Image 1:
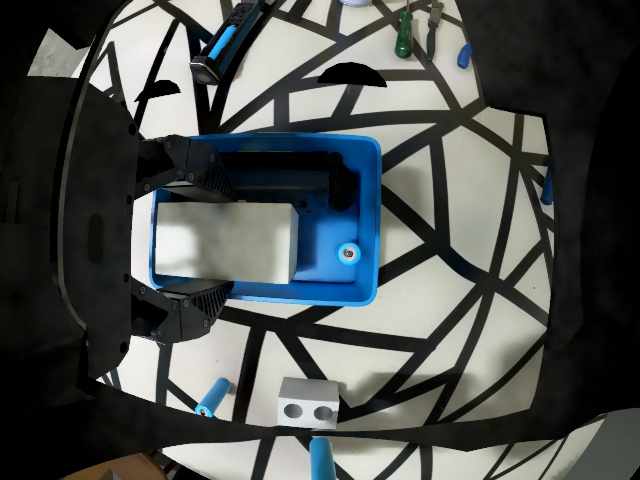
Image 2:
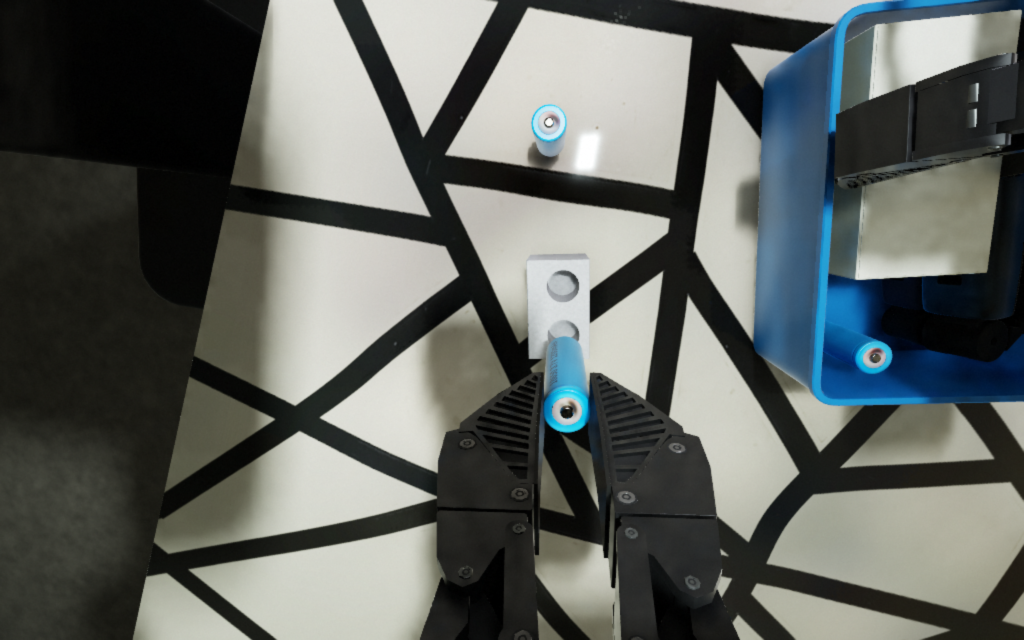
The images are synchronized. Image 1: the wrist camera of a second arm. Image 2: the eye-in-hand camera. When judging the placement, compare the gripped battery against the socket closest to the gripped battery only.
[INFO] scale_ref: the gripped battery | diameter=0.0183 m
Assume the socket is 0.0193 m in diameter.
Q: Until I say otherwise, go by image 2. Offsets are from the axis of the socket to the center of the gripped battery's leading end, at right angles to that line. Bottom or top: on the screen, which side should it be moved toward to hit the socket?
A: bottom
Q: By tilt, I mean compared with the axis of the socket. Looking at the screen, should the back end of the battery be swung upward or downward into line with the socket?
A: upward
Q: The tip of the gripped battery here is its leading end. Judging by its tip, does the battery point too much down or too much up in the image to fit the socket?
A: up
